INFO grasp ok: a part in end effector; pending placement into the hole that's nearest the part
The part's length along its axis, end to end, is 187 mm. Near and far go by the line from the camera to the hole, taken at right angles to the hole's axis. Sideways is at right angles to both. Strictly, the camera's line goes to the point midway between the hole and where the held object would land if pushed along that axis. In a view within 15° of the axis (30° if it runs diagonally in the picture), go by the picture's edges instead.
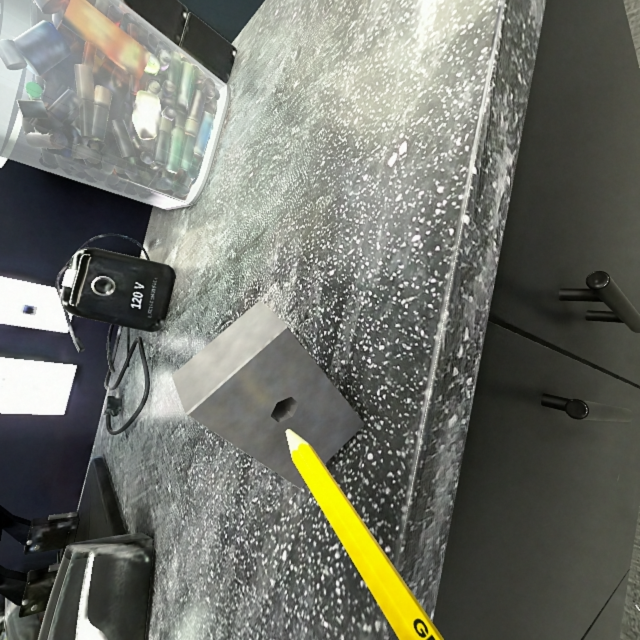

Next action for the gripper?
Move the part 3.3 mm right and 2.5 mm closer to the camera. Then guide it straight in.
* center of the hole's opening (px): x=285, y=409
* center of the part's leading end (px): x=287, y=430
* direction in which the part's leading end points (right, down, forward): [-0.50, -0.41, 0.76]
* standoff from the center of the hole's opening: 6.0 mm
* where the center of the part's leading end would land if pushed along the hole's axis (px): x=280, y=419
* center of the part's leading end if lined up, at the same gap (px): x=292, y=420
